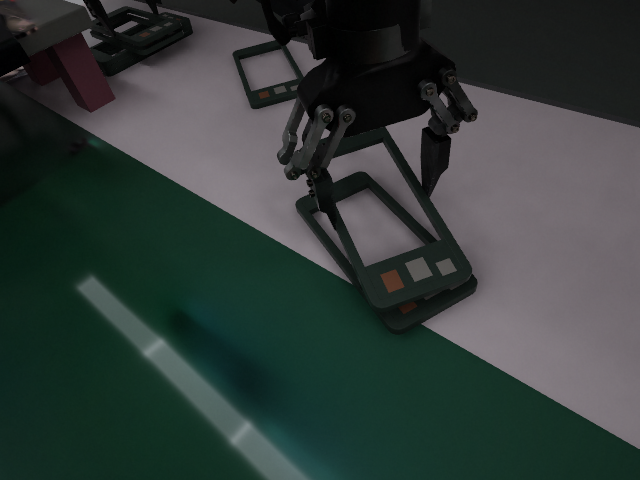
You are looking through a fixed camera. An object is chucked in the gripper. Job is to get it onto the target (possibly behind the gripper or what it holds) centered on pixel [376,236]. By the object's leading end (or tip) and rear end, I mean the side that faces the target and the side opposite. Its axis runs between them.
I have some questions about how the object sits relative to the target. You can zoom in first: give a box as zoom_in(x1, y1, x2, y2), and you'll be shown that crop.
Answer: zoom_in(260, 80, 590, 410)
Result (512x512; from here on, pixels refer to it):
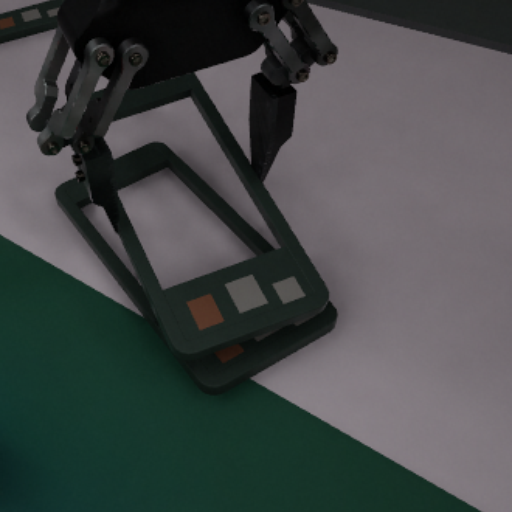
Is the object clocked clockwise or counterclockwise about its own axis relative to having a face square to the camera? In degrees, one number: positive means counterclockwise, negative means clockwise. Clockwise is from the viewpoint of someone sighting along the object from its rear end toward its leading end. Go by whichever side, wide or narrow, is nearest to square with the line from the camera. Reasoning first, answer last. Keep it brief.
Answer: Across its leading end, its midline runs from (113, 222) to (252, 175)
Square to the camera, that would run from (108, 194) to (260, 202)
So it's rolled about 26° counterclockwise
Answer: 26
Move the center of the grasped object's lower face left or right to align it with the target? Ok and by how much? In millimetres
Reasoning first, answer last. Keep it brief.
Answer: Leading end at (183, 198), target at (180, 243)
Gap along the axis ≈ 25.5 mm
Pushed straight on, it lands at (185, 232)
Its miss has a component of 5.9 px right
Scale that way ≈ 1.88 px/mm
Offset = 5.9 / 1.88 = 3.1 mm
Answer: 3.1 mm left
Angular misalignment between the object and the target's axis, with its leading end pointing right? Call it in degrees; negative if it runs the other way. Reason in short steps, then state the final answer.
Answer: Leading end at (183, 198)
10 mm back along its center line: (184, 186)
If it were straight, that would be at (182, 184)
The difference has a component of 1.3 px right
At about 2.02 px/mm, that's 1.3 / 2.02 = 0.6 mm
Its rear end leans asin(0.6 / 10) = 3° that way, so its leading end points left
Answer: -3
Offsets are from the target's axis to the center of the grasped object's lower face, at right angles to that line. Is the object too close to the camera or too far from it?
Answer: Too far
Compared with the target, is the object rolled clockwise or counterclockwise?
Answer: Clockwise
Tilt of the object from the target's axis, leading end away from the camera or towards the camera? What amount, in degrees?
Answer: 11° away
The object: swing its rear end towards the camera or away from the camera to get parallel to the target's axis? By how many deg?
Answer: 11° away
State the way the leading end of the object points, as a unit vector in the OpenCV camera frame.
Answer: [0.08, 0.52, 0.85]
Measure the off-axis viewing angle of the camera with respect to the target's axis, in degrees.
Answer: 43
